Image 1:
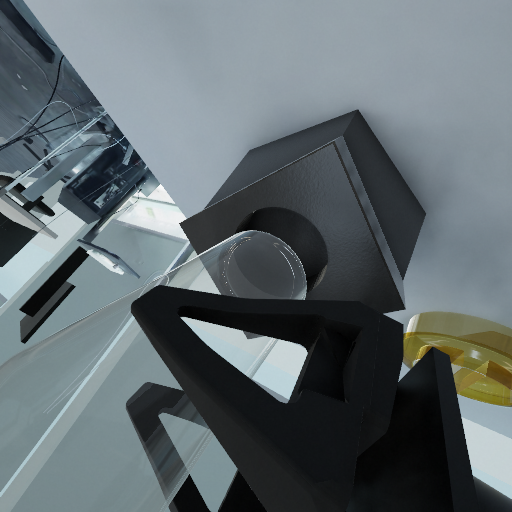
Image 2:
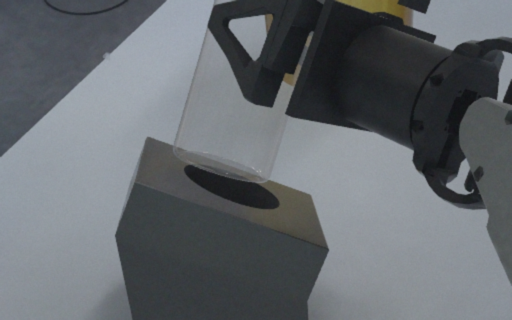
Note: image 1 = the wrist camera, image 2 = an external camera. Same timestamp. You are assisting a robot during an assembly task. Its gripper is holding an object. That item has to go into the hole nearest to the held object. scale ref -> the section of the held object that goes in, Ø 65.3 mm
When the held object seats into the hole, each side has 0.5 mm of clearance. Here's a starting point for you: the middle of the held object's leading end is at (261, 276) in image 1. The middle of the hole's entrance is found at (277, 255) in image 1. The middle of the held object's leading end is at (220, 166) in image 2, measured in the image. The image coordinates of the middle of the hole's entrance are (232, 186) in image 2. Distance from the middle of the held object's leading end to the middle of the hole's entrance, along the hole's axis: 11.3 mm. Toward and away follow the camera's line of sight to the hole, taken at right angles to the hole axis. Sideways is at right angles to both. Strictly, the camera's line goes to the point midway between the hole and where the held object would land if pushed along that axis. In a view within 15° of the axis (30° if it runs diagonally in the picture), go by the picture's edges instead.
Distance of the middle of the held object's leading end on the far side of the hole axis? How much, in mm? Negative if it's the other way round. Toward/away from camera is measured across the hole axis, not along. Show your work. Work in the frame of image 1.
Image 1: leading end at (261, 276), hole at (277, 255)
Image 2: leading end at (220, 166), hole at (232, 186)
Let g be the gap along the axis, d the offset away from image 1's camera, and s the offset to the right in image 1
s ≈ -0.5 mm
In image 1 it looks 17.8 mm out along the axis: 0.52 g + 0.85 d = 17.8
In image 2 it looks 8.8 mm out along the axis: 0.96 g - 0.16 d - 0.21 s = 8.8
Solving: g = 11.4 mm, d = 14.0 mm
Answer: +14.0
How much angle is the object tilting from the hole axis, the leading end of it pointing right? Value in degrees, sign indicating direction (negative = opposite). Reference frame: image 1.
+7
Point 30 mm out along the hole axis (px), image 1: (261, 276)
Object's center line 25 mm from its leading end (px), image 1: (242, 293)
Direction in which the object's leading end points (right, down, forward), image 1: [0.47, -0.35, 0.81]
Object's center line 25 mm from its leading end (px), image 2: (231, 129)
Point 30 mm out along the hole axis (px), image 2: (248, 144)
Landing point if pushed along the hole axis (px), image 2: (214, 182)
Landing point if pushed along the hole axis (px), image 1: (266, 268)
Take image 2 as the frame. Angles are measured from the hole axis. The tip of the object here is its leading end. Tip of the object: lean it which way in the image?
Left
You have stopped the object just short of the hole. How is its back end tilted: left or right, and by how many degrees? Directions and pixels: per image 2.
Left, 5°
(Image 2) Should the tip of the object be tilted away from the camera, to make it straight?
Yes
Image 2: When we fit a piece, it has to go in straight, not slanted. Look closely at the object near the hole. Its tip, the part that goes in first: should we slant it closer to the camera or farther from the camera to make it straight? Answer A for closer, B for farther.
B
